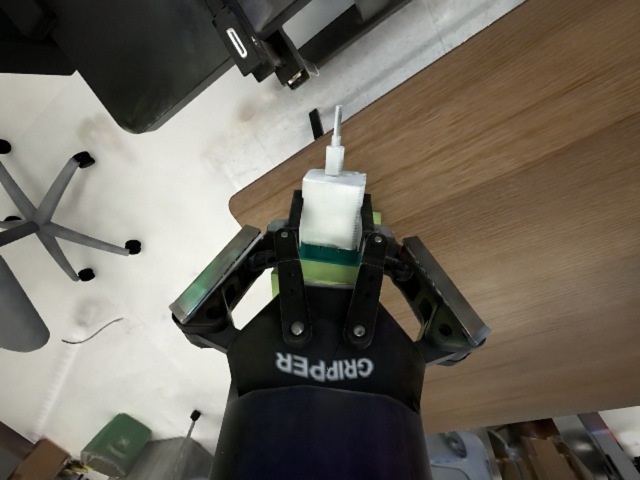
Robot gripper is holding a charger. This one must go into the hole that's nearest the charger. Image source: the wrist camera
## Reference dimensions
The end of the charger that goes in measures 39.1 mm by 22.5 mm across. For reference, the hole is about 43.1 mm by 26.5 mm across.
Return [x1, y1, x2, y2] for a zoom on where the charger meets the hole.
[180, 30, 430, 280]
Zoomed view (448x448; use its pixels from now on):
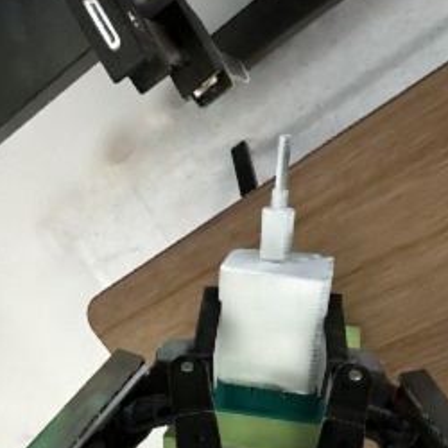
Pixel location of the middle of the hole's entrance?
(267, 396)
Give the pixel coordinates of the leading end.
(267, 391)
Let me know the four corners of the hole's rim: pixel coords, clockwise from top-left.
(224, 376), (321, 387), (317, 420), (209, 407)
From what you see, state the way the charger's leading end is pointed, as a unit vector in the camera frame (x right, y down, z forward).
[-0.04, 0.83, 0.56]
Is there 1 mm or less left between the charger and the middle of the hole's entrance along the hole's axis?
Yes
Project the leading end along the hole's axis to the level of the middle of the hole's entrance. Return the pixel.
(267, 393)
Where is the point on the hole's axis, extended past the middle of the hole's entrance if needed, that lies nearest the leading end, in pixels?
(267, 394)
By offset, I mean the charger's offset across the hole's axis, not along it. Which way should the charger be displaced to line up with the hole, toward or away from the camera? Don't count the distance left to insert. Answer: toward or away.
toward
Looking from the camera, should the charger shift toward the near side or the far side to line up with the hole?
Near side
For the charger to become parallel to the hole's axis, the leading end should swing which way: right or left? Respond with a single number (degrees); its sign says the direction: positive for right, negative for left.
+1.5
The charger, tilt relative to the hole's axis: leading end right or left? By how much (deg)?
1.5° left
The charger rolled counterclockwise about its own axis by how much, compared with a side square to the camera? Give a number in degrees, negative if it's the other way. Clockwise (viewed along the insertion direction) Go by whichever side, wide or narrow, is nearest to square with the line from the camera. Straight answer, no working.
-5.3
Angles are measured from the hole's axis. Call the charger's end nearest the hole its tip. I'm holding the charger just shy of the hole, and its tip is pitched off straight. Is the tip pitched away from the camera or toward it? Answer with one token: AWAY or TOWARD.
AWAY
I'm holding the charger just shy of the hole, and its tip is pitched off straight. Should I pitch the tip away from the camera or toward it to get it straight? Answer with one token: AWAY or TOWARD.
TOWARD
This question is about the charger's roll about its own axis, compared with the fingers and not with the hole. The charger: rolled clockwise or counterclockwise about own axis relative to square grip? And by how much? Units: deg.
7.1° clockwise
